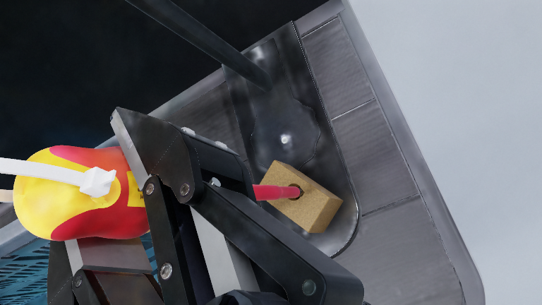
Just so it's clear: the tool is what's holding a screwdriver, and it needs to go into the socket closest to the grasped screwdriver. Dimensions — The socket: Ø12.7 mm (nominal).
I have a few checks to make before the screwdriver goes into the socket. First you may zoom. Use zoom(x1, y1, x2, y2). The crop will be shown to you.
zoom(240, 140, 340, 240)
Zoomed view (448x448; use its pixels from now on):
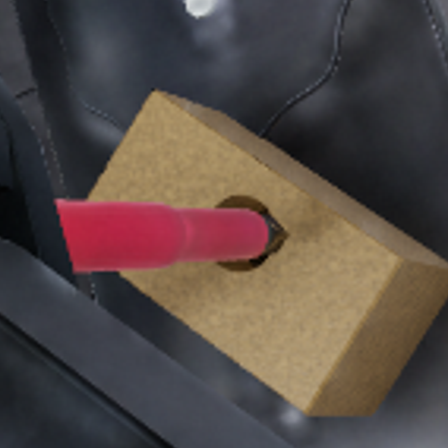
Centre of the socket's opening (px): [239, 233]
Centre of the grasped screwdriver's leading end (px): [285, 234]
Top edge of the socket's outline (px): [248, 195]
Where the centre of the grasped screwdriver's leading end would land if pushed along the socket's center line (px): [286, 235]
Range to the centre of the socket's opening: 30.6 cm
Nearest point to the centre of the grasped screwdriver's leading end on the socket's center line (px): [238, 233]

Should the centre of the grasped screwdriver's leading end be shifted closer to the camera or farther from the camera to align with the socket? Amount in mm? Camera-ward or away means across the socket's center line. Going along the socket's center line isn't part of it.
Farther, 8.1 mm
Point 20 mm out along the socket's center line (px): [187, 222]
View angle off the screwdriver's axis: 22°

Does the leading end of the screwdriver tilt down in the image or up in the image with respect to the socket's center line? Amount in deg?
Up, 5°
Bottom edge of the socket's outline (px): [231, 272]

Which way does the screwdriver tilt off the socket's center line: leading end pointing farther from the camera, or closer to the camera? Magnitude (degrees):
Farther, 1°
